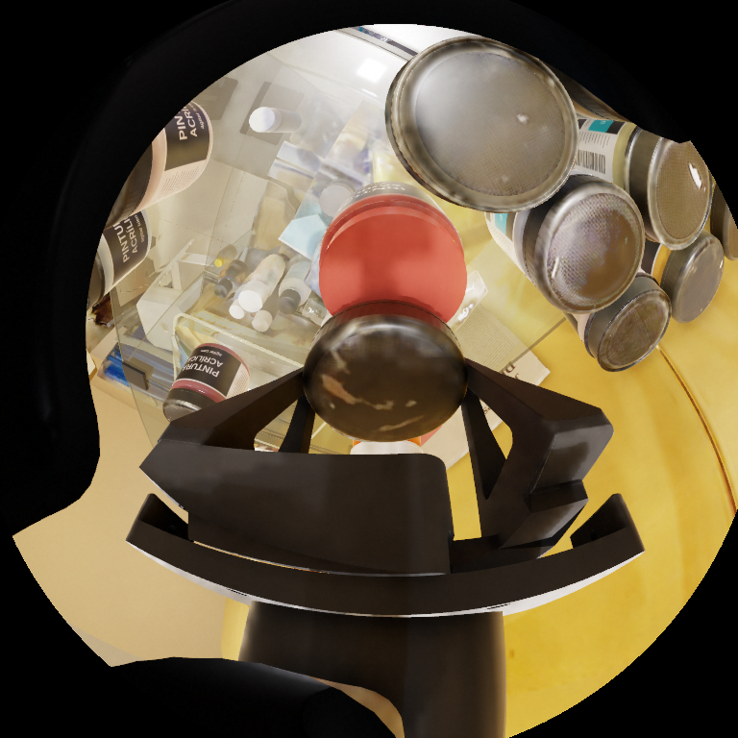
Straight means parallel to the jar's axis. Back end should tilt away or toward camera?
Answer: away
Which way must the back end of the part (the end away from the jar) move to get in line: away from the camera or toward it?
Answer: Away from the camera
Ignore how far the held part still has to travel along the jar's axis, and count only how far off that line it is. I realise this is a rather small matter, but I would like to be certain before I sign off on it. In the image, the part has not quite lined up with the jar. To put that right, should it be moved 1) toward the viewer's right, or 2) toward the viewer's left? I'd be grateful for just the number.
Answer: 1
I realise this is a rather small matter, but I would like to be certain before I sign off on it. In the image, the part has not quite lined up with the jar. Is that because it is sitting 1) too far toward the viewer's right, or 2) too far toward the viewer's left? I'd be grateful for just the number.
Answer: 2
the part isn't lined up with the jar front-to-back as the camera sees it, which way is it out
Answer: back, away from the camera
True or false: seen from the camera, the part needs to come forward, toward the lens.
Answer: True
